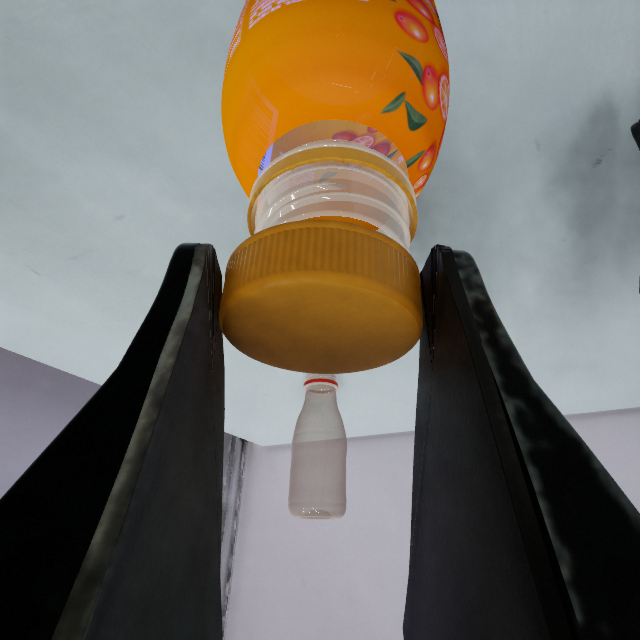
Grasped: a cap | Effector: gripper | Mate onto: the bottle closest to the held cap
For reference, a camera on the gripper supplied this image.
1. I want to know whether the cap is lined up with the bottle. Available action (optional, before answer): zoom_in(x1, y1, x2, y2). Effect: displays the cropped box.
zoom_in(200, 110, 480, 390)
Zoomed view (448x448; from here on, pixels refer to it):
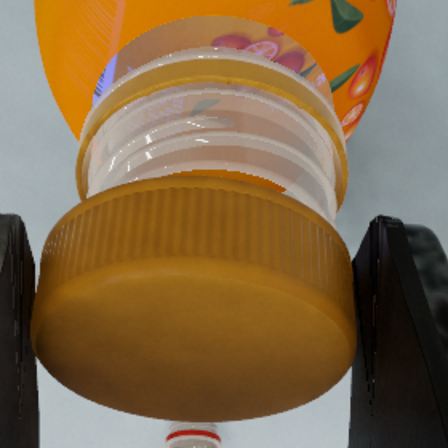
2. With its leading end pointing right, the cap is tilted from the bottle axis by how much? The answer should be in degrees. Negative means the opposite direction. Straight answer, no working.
1
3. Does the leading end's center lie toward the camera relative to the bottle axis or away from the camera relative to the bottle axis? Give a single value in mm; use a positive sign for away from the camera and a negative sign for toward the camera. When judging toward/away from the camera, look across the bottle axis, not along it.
-2
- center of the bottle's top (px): (209, 251)
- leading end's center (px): (195, 284)
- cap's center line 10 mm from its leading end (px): (192, 351)
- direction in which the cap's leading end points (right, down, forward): [0.04, -0.87, 0.50]
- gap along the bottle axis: 7 mm
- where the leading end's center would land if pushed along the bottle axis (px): (196, 241)
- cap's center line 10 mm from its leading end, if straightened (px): (194, 350)
